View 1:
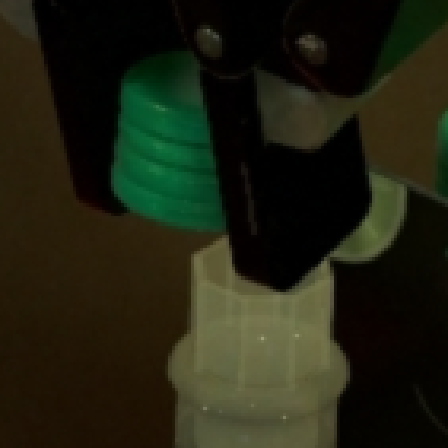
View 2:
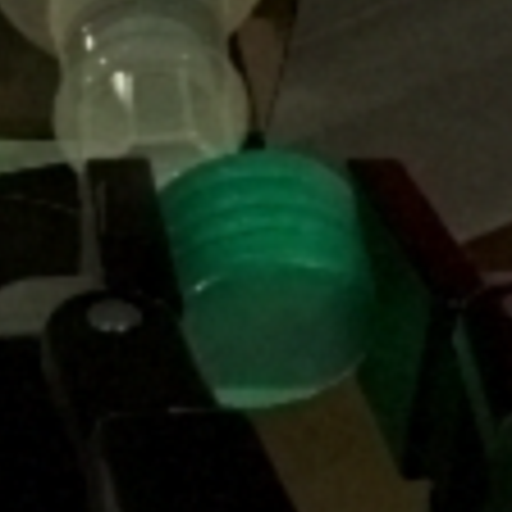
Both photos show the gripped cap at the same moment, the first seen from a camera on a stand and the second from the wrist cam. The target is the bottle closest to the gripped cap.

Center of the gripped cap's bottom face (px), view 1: [203, 196]
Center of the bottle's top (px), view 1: [262, 267]
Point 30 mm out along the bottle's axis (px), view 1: [270, 73]
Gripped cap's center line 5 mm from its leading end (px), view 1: [206, 163]
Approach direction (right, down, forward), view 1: [-0.05, 0.89, 0.46]
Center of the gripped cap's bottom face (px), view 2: [247, 226]
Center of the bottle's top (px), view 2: [161, 196]
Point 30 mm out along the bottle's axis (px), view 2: [182, 374]
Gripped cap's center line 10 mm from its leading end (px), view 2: [258, 290]
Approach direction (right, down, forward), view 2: [-0.01, -0.59, 0.81]
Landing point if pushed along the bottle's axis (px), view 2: [239, 181]
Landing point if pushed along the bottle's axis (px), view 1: [201, 250]

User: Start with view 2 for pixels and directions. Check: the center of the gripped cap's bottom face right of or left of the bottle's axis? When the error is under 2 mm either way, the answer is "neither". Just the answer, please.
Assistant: Right

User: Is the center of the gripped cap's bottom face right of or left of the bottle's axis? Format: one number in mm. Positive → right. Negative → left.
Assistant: 10

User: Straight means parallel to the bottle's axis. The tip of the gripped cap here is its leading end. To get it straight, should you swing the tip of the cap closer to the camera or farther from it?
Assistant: farther

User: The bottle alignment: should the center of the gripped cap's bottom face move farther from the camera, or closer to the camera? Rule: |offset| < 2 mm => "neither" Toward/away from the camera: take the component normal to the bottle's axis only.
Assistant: neither

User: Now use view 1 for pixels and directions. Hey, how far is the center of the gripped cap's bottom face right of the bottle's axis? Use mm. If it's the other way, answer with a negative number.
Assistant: -9

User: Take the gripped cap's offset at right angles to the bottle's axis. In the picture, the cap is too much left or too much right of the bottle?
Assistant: Too much left

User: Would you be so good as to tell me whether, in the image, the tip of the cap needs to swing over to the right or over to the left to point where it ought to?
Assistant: It needs to swing 4° over to the right.

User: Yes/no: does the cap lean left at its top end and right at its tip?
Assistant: no
